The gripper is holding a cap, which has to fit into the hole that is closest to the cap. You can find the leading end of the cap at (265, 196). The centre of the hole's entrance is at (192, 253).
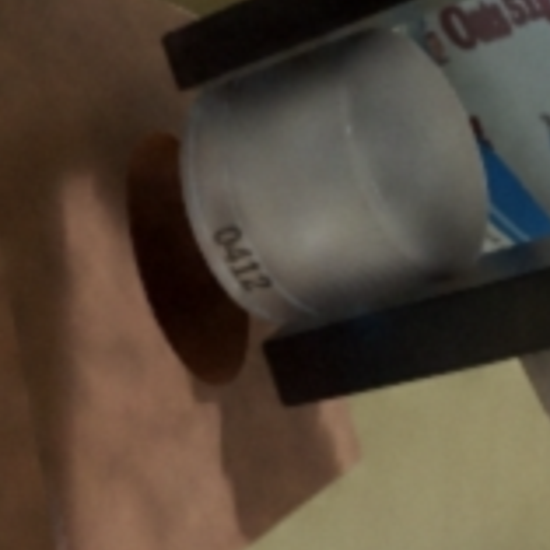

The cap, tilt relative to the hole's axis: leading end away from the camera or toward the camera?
away
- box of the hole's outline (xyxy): [126, 131, 248, 385]
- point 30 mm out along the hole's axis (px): (411, 186)
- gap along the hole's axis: 12 mm
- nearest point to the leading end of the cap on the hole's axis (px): (275, 227)
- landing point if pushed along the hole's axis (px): (183, 222)
